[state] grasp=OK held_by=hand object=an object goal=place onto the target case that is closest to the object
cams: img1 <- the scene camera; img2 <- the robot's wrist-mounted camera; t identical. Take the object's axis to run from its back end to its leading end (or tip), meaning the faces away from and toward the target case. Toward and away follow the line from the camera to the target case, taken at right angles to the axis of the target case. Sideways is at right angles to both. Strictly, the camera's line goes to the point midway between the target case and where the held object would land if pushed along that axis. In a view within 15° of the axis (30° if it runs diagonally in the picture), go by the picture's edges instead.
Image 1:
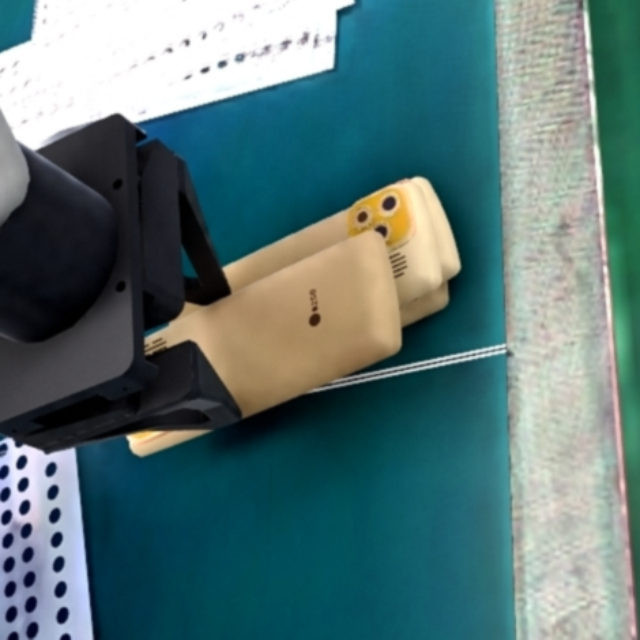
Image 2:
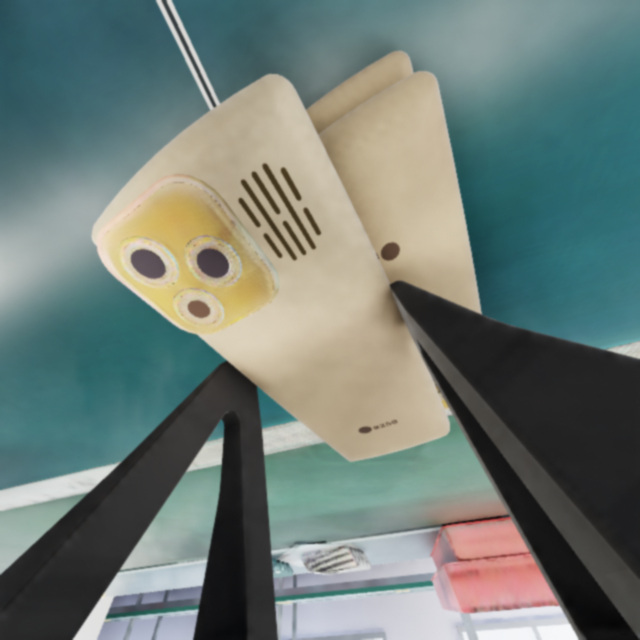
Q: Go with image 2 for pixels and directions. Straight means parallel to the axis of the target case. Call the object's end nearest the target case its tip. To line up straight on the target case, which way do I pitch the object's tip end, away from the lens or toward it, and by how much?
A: Toward the lens, 2°

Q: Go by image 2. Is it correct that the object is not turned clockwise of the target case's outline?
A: No

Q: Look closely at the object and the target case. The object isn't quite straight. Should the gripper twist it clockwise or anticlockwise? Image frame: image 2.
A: anticlockwise

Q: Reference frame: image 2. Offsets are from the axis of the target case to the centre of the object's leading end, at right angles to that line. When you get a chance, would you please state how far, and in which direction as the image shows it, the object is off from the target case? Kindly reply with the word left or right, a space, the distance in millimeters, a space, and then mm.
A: left 29.6 mm

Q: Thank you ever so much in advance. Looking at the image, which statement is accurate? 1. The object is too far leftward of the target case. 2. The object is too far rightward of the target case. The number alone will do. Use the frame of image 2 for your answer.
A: 1

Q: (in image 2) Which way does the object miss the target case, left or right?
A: left
